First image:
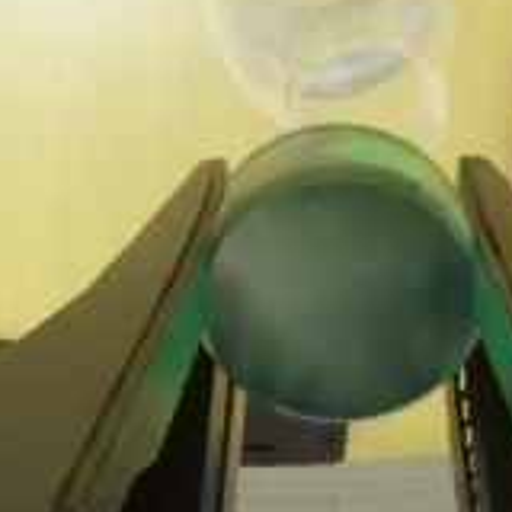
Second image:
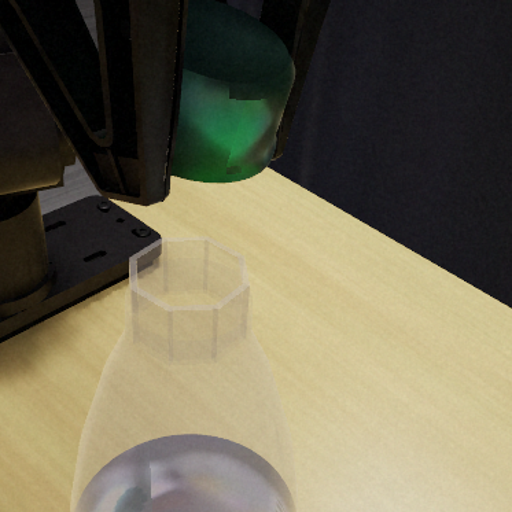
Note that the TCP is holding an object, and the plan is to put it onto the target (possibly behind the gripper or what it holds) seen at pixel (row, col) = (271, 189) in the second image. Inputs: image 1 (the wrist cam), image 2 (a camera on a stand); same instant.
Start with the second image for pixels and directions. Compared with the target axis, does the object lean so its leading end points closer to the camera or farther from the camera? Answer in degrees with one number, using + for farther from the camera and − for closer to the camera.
5
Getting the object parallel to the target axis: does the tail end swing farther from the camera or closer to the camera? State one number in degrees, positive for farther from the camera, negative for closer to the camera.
5
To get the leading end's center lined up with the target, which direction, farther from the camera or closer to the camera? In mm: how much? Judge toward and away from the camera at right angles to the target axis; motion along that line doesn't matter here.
10.1 mm closer
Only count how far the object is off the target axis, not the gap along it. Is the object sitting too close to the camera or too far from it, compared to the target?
Too far
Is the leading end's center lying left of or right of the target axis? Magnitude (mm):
0.1 mm right
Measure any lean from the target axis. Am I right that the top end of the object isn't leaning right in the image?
No
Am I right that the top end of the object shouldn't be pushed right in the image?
Yes
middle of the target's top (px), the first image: (369, 114)
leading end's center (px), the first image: (338, 248)
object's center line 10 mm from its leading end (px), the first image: (339, 277)
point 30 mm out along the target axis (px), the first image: (402, 207)
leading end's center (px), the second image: (191, 127)
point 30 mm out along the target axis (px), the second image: (190, 137)
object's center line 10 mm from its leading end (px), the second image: (202, 80)
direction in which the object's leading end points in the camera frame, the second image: [-0.33, 0.64, 0.69]
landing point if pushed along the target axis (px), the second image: (190, 241)
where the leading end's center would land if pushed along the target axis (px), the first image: (323, 159)
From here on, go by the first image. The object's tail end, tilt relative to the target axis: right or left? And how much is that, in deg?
1 degree left
